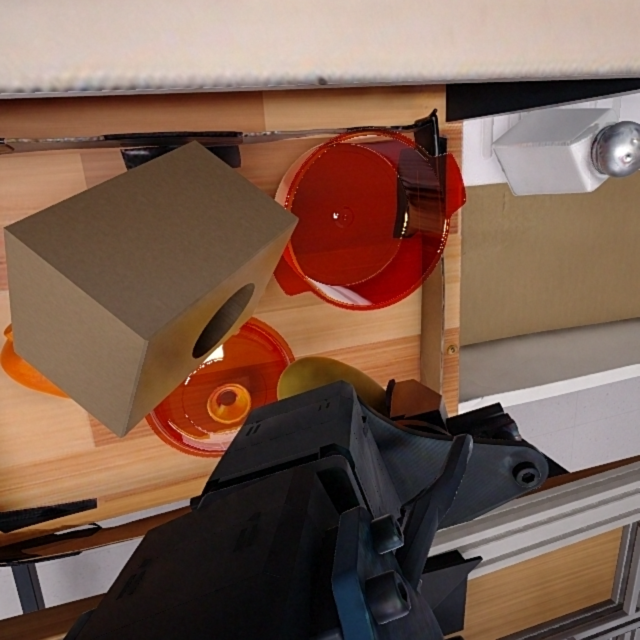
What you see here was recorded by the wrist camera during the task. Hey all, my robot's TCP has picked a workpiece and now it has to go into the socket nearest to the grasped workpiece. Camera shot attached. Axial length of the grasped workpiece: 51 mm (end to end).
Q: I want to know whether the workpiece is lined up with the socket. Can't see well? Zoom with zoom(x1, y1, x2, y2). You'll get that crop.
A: zoom(110, 190, 340, 420)
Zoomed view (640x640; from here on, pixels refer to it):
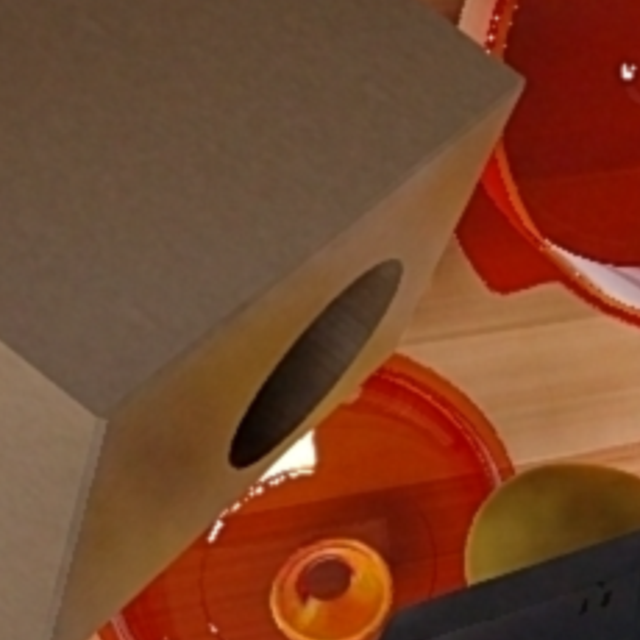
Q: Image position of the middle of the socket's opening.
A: (316, 365)
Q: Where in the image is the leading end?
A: (485, 501)
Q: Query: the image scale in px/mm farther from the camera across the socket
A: 1.7
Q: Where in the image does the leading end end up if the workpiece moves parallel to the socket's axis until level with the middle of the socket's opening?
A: (308, 363)
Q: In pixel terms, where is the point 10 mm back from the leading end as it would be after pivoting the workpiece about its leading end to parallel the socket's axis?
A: (548, 550)
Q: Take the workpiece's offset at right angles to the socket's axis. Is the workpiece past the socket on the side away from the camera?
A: No
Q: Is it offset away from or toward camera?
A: Toward
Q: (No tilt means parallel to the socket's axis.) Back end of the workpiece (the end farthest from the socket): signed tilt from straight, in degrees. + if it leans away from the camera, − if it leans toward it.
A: 9.6°
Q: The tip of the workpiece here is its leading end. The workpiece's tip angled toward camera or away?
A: toward
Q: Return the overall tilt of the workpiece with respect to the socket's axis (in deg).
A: 9.6°
